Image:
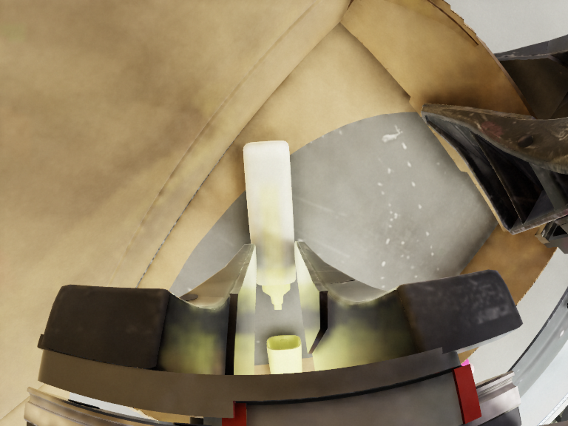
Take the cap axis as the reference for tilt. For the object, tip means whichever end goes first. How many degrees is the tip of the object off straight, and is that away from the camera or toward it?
3°, away from the camera

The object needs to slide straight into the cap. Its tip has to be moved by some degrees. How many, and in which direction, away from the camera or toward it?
3 degrees, toward the camera.

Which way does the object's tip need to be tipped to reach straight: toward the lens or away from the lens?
Toward the lens, by 3°.

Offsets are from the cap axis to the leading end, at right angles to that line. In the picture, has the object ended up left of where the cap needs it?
Yes

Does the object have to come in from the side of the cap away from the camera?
No
